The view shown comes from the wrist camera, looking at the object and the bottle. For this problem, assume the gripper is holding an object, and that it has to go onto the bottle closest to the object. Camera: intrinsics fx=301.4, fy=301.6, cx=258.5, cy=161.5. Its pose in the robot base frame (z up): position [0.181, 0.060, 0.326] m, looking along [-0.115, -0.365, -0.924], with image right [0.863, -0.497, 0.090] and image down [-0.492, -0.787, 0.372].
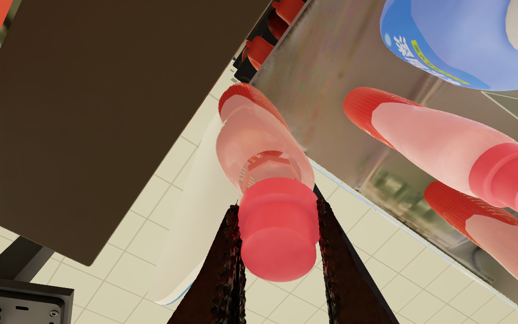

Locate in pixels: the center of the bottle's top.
(272, 186)

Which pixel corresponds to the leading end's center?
(279, 212)

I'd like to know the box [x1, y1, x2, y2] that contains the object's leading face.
[239, 177, 320, 243]

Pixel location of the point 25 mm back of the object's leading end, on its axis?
(278, 253)

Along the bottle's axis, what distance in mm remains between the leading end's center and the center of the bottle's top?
25.6 mm

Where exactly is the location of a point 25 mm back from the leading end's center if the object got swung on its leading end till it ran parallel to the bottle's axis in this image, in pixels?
(289, 248)

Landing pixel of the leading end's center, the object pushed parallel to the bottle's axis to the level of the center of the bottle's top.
(272, 186)

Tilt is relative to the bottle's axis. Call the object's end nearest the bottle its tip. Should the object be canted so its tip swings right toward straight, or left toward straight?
Left

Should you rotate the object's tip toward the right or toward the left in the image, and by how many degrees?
Toward the left, 11°

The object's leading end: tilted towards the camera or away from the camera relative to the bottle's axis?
Towards

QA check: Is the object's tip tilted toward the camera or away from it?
The tip is tilted 3° toward the camera.

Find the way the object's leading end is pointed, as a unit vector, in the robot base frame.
[0.19, 0.00, -0.98]

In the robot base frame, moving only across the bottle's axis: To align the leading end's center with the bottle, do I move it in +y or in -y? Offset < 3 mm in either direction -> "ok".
ok

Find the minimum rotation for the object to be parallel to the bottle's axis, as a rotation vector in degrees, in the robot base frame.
[0, 11, 0]

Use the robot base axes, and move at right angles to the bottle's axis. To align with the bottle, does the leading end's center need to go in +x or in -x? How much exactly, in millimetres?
+x, 0.1 mm

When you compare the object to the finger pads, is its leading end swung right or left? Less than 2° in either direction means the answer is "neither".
neither

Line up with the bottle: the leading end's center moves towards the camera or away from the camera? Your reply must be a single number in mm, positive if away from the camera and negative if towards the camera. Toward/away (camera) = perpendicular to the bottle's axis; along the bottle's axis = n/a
0.2
